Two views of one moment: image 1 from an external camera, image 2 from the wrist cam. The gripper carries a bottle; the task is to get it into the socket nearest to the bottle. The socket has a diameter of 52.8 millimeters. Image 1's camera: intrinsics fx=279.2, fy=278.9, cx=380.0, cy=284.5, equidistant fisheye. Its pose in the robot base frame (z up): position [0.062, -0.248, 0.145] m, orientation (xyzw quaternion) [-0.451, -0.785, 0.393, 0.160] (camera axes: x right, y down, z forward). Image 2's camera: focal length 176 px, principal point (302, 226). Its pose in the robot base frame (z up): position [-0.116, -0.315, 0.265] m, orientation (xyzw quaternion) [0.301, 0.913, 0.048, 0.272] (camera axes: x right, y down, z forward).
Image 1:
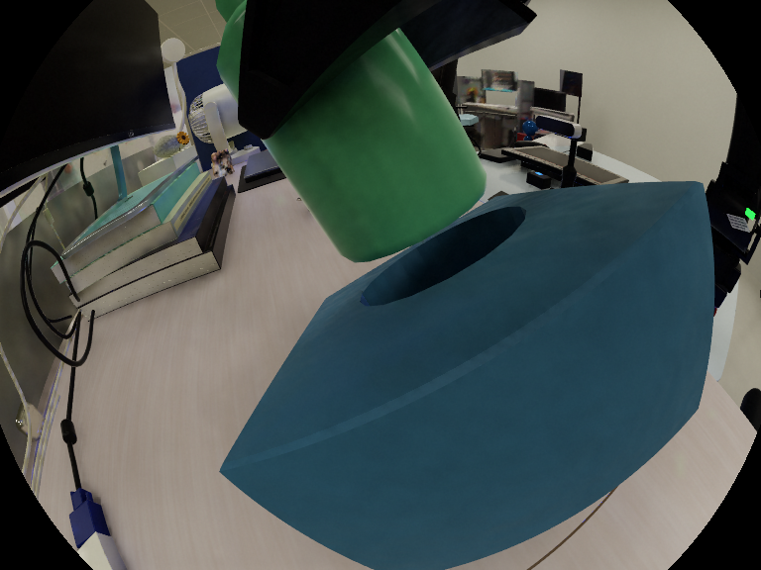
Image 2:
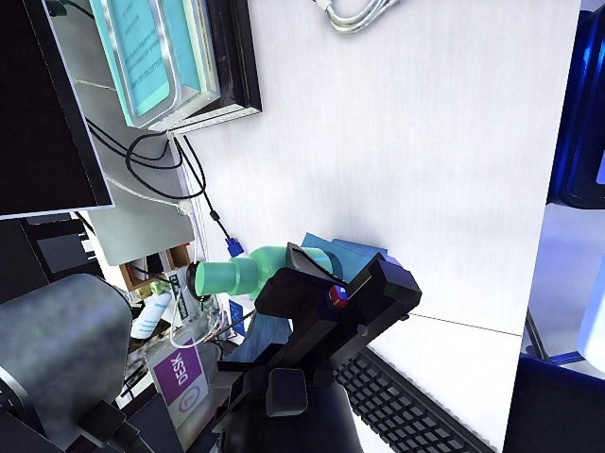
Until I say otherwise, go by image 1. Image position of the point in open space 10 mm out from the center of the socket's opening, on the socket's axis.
(422, 219)
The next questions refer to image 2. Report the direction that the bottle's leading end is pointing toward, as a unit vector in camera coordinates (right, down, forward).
[0.72, 0.12, 0.68]
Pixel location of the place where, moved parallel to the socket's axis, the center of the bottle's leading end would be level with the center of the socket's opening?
(322, 271)
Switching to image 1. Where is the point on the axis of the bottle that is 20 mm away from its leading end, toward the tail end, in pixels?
(377, 155)
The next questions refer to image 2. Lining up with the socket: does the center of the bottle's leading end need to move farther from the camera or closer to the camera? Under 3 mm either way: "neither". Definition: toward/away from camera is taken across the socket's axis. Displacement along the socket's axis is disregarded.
neither
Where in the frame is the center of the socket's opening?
(321, 274)
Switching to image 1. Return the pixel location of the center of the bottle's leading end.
(413, 215)
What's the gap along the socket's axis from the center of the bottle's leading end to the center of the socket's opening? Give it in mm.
12 mm
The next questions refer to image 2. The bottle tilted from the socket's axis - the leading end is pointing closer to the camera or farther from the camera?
Closer
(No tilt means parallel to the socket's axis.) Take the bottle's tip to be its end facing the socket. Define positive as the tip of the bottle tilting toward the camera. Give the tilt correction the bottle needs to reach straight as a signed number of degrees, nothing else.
-3
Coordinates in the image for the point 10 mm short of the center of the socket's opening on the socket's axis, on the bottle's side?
(316, 273)
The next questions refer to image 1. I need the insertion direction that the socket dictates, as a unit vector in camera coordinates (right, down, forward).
[0.52, 0.83, 0.20]
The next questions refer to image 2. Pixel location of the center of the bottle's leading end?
(315, 270)
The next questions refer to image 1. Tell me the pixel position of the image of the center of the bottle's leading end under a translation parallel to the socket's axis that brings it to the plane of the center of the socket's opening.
(434, 251)
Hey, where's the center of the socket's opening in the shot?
(439, 250)
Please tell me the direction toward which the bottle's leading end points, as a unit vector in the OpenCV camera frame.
[0.51, 0.77, 0.39]
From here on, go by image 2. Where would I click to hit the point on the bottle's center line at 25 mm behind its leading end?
(298, 271)
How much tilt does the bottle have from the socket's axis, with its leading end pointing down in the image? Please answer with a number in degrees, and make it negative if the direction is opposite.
-11
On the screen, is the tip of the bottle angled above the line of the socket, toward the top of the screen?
Yes
